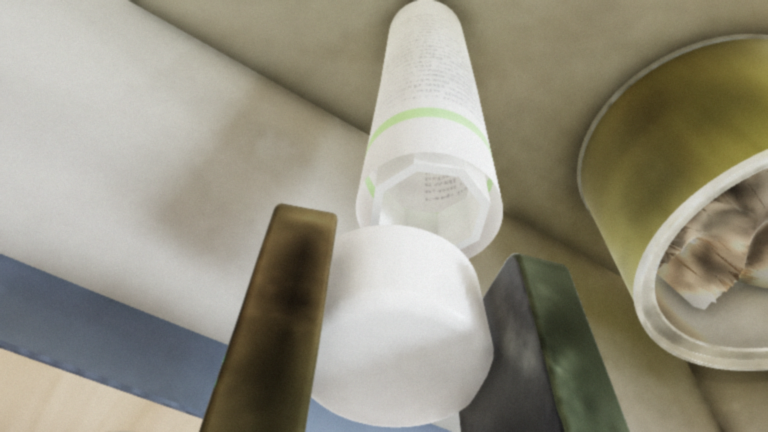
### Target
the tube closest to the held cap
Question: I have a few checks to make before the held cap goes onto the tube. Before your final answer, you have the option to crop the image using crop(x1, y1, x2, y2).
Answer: crop(170, 82, 520, 432)
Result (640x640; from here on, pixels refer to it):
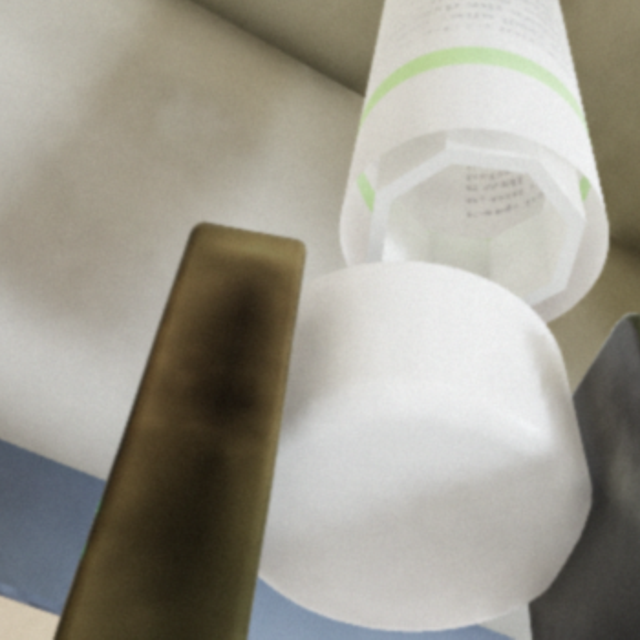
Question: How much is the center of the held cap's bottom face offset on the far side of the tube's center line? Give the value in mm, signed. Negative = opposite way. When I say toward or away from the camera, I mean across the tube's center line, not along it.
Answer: 3
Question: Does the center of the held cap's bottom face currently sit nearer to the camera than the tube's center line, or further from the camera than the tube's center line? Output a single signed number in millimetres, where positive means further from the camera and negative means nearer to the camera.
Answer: 3
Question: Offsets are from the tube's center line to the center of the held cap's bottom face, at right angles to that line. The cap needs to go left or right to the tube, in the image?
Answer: Right
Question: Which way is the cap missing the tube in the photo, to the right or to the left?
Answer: It's missing it to the left.
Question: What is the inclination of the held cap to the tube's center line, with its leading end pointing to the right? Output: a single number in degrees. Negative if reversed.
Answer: -3
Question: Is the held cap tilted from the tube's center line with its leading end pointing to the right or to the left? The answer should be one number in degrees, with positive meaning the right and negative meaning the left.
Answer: -3
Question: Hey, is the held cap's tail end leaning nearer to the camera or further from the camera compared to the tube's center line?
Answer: Nearer
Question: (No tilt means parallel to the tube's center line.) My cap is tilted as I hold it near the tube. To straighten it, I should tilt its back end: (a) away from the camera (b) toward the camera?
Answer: a
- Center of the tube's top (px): [473, 242]
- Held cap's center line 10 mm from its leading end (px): [407, 485]
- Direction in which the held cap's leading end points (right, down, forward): [0.01, -0.55, 0.84]
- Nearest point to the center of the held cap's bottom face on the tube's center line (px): [476, 356]
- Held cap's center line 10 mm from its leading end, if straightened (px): [400, 492]
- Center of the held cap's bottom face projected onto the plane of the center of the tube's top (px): [413, 271]
